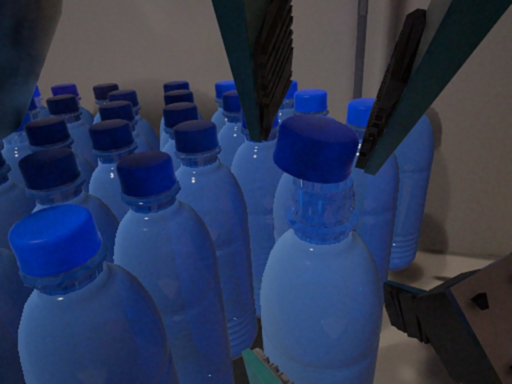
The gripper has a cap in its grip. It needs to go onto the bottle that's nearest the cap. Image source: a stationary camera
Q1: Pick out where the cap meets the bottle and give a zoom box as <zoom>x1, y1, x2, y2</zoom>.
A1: <zoom>240, 70, 400, 230</zoom>
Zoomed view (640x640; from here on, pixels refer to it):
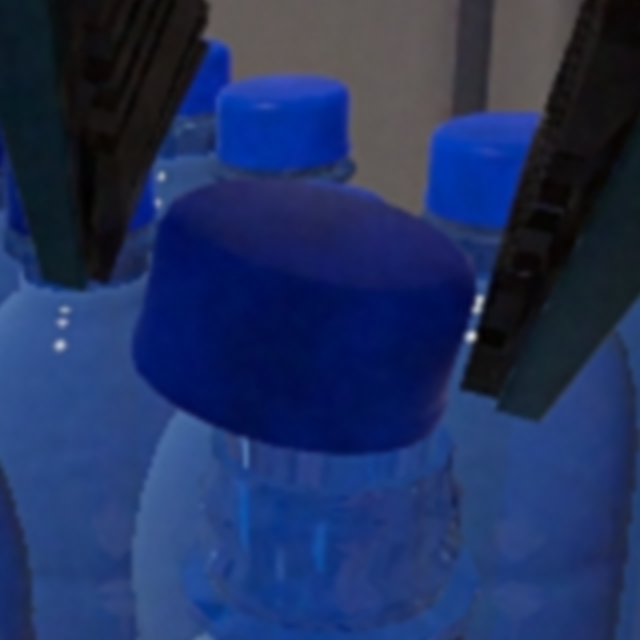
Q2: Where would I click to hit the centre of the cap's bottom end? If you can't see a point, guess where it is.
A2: (286, 372)
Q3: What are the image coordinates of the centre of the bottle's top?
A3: (329, 439)
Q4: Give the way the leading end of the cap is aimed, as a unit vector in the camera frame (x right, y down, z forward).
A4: [-0.15, 0.84, 0.52]
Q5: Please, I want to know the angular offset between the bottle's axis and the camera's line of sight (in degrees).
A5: 64°
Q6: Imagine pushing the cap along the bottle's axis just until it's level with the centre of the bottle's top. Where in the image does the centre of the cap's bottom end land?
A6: (285, 481)
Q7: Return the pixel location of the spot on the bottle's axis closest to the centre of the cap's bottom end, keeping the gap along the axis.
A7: (332, 334)
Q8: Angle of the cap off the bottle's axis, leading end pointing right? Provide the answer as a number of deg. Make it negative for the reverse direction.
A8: -13
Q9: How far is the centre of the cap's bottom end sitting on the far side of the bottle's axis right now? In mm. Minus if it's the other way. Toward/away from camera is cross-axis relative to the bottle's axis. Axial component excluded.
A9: -9.5
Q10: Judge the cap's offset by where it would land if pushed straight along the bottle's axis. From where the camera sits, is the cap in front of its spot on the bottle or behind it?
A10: in front
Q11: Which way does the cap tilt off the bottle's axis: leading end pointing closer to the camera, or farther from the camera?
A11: Farther
